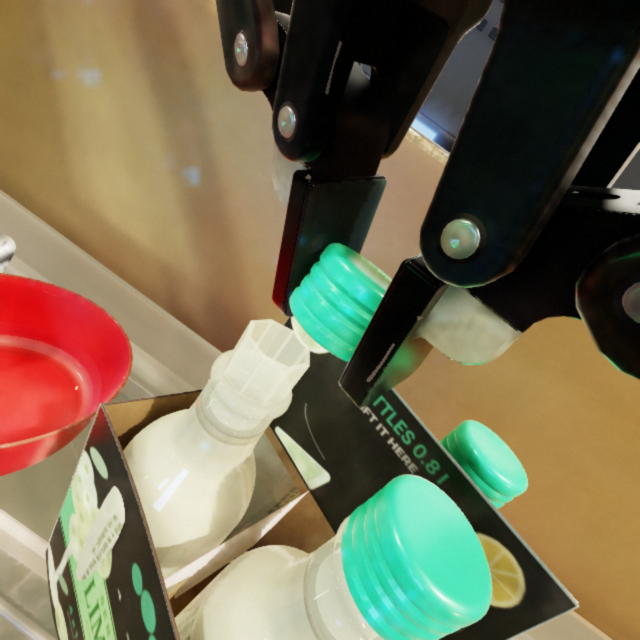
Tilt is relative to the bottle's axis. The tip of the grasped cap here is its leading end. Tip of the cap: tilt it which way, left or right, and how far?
3° to the right
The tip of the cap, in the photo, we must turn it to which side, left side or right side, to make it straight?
right
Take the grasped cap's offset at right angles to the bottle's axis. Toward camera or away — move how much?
2.9 mm away from the camera.
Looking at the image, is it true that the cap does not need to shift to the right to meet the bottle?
Yes
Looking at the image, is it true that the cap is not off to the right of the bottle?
No
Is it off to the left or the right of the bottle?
right
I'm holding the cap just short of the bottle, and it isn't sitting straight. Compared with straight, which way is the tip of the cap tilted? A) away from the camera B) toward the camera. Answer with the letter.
B
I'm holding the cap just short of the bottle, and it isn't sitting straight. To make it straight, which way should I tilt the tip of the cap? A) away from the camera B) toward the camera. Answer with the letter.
A
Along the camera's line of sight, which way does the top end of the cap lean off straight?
Away from the camera
